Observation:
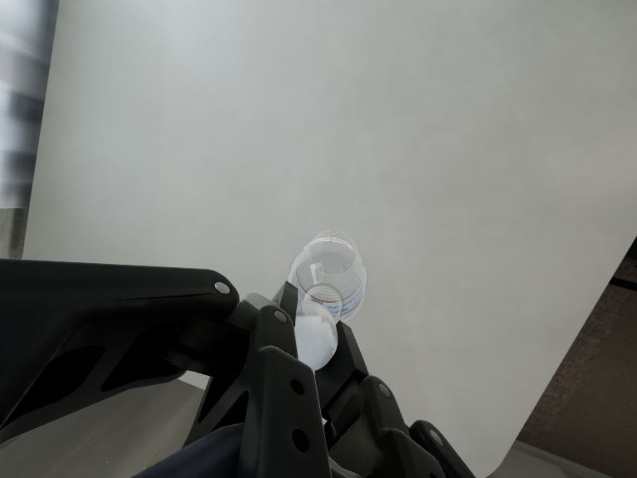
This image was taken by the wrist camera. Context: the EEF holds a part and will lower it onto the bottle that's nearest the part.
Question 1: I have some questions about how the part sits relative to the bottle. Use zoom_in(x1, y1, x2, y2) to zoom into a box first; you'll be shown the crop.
zoom_in(230, 270, 350, 390)
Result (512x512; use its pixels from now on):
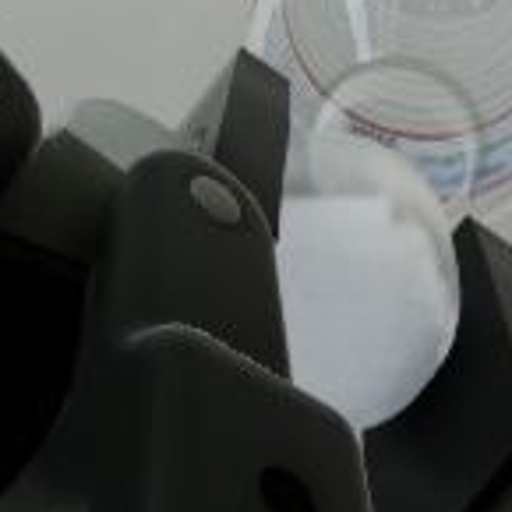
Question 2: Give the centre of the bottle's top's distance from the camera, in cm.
14.5 cm
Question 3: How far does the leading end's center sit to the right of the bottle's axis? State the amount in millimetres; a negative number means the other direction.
-6
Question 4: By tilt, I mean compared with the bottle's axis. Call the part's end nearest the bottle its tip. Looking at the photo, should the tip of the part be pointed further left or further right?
It should be pointed further right.
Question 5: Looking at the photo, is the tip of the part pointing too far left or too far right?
It's pointing too far left.
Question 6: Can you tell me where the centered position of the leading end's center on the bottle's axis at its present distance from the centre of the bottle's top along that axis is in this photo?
(363, 297)
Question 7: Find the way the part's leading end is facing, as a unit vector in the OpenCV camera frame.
[-0.06, -0.14, 0.99]
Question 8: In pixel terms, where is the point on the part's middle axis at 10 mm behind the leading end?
(319, 307)
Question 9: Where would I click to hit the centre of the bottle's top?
(388, 178)
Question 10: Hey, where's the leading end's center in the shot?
(319, 255)
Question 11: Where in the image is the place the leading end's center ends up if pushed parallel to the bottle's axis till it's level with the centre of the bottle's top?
(353, 144)
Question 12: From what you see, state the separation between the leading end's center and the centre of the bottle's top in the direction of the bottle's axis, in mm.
30
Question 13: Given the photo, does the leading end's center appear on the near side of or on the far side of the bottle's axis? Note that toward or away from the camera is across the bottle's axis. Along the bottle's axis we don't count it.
Near side
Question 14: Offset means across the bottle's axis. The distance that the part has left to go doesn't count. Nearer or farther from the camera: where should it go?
farther
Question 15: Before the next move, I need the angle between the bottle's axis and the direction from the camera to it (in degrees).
25
